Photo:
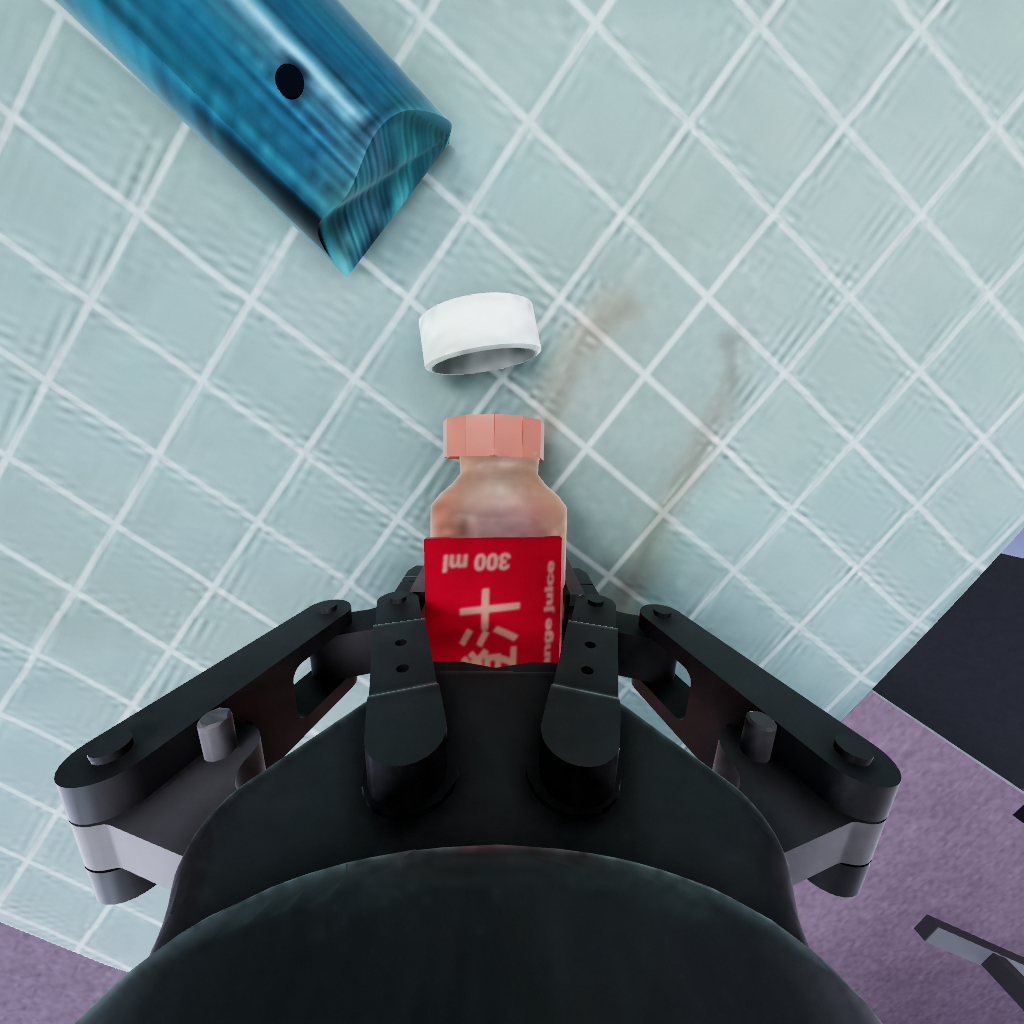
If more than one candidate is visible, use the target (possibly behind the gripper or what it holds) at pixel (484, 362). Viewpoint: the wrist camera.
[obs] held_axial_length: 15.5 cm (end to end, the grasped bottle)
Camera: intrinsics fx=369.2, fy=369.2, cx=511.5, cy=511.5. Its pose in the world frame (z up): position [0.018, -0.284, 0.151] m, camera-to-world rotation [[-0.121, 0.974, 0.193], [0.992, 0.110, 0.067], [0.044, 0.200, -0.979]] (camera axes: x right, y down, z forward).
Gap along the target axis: 21.8 mm
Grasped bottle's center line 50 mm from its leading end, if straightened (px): (516, 553)
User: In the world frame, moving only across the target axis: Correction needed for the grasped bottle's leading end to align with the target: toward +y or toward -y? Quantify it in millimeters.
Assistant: +y, 0.1 mm
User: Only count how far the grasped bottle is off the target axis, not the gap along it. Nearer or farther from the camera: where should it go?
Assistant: farther
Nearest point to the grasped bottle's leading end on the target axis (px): (494, 423)
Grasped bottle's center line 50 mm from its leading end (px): (492, 559)
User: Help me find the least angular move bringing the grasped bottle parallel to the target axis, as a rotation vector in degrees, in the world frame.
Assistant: [-2, 6, 11]
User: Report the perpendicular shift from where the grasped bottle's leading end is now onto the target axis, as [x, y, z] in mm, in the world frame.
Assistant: [0.0, 0.1, -5.0]
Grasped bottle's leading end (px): (494, 422)
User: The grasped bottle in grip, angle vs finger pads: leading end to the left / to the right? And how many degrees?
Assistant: Left, 0.5°
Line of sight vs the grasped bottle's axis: 81.4°
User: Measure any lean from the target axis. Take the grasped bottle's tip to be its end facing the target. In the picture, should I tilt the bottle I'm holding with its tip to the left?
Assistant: Yes
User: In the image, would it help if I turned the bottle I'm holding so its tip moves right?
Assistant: No
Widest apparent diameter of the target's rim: 103 px
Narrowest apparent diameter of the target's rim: 21 px
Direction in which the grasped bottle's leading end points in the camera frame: [0.02, -1.00, -0.09]
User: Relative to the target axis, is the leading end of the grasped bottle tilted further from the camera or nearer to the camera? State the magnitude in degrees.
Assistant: Further, 6.5°
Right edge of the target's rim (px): (535, 353)
